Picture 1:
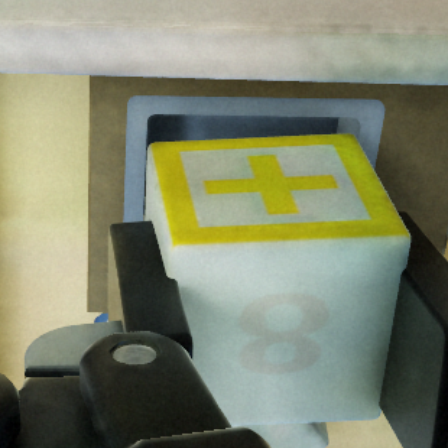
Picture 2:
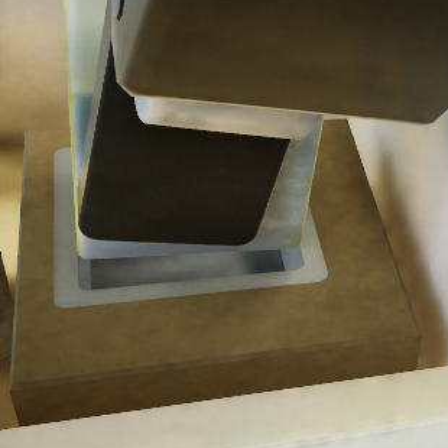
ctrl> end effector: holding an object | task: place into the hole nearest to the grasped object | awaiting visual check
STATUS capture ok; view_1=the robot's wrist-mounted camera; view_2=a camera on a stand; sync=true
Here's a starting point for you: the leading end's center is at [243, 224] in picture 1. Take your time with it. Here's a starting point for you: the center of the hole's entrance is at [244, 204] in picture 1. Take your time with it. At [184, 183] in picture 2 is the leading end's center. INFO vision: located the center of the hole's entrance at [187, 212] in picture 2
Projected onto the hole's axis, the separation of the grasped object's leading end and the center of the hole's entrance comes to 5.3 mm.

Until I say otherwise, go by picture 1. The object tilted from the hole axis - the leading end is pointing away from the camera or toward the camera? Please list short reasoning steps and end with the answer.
If it were straight, the object would be seen about 35° from end-on
It's seen about 33° from end-on
Its rear end leans 35 - 33 = 2° toward the camera, so its leading end points away from the camera
So: away
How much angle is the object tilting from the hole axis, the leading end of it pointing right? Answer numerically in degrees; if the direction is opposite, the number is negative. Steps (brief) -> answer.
Leading end at [243, 224]
20 mm back along its center line: [269, 301]
If it were straight, that would be at [251, 309]
The difference has a component of 19.3 px right
At about 7.63 px/mm, that's 19.3 / 7.63 = 2.5 mm
Its rear end leans asin(2.5 / 20) = 7° that way, so its leading end points left
So: -7
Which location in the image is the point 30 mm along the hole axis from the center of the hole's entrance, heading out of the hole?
[256, 332]
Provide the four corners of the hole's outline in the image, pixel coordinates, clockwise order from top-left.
[147, 112], [362, 118], [333, 288], [140, 280]
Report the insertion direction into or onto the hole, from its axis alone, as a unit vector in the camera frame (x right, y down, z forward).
[0.10, -0.60, 0.80]
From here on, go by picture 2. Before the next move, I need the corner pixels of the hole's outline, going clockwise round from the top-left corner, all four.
[75, 158], [276, 148], [305, 268], [76, 291]
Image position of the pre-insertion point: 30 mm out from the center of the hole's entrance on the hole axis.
[174, 39]
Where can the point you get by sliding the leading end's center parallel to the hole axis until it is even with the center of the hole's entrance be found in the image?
[186, 210]
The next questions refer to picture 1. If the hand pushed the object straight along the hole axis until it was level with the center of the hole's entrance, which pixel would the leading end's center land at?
[241, 204]
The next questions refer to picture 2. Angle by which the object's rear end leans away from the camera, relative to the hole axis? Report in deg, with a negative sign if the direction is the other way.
-7
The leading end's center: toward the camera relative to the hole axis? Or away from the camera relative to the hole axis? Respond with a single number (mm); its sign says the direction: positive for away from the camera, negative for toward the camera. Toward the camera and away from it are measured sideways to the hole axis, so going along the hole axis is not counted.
+0.4
